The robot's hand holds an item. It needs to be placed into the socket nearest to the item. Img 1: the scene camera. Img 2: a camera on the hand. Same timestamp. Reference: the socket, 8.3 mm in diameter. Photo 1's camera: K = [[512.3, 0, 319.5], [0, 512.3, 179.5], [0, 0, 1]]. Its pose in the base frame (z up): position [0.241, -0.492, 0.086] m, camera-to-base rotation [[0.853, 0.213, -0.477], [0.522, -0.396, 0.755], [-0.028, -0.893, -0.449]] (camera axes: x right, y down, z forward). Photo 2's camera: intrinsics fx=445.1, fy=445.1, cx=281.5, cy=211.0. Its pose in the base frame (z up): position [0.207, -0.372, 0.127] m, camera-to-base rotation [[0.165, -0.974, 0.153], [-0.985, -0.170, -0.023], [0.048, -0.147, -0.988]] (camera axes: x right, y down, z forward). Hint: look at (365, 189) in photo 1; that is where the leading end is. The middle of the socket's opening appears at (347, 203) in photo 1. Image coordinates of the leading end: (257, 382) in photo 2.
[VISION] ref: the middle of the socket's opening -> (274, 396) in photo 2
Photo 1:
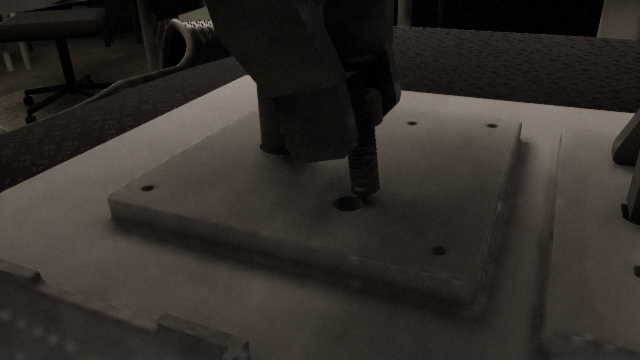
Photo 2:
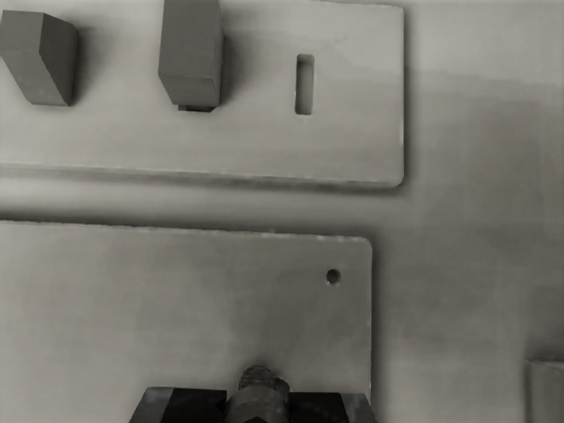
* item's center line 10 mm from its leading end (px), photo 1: (362, 157)
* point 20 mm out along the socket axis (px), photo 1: (347, 138)
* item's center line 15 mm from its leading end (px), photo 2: (256, 408)
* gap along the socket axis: 3.0 mm
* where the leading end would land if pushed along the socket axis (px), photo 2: (257, 379)
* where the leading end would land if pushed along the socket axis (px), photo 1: (365, 198)

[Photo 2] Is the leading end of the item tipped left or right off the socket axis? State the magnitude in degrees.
0.2° right

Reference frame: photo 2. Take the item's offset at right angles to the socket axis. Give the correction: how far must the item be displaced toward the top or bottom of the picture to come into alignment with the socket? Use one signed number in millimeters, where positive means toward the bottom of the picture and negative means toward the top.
+3.9 mm

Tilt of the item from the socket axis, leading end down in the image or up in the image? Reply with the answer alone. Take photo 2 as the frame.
up

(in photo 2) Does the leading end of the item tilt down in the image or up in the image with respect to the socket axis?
up

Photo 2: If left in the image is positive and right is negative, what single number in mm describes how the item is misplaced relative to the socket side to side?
+4.2 mm

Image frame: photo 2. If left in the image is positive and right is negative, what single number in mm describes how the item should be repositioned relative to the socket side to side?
-4.2 mm

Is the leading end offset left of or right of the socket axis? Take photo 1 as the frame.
right

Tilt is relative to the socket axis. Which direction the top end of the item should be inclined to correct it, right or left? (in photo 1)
It should be inclined to the right.

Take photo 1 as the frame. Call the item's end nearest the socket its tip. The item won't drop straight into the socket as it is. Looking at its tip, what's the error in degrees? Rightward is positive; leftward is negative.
+5.7°
